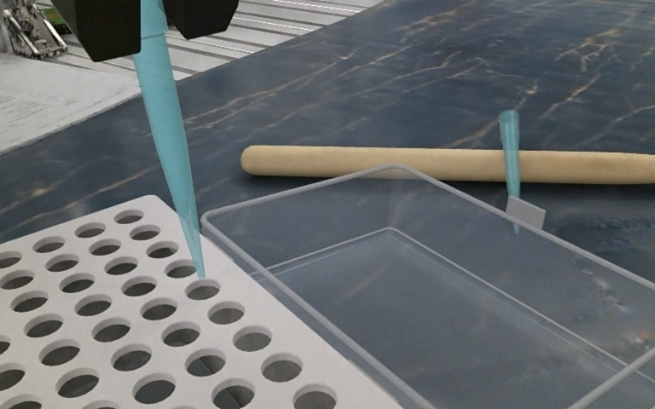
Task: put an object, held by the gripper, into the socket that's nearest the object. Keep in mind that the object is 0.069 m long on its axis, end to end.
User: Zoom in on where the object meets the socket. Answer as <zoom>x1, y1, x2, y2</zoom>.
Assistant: <zoom>70, 140, 270, 340</zoom>
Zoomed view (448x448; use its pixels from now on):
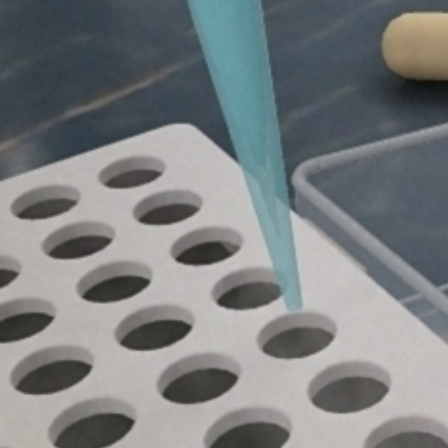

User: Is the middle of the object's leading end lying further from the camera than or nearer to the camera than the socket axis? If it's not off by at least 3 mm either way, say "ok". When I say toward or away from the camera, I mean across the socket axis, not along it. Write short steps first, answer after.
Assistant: Leading end at (295, 307), socket at (296, 334)
Gap along the axis ≈ 3.1 mm
Pushed straight in, it lands at (298, 332)
Its miss has a component of 1.4 px further from the camera
Scale that way ≈ 5.87 px/mm
Offset = 1.4 / 5.87 = 0.2 mm
So: ok

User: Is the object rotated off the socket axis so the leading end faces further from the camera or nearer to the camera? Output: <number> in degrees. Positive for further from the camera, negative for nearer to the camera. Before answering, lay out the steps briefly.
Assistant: If it were straight, the object would be seen about 55° from end-on
It's seen about 62° from end-on
Its top leans 62 - 55 = 7° further from the camera, so its leading end points nearer to the camera
So: -7

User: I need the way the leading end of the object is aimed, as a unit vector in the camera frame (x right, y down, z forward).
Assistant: [0.12, 0.91, 0.40]

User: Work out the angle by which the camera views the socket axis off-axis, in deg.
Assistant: 54°

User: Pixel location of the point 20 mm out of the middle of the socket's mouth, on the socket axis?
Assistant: (269, 161)

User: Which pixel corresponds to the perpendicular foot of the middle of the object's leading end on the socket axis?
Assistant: (292, 309)
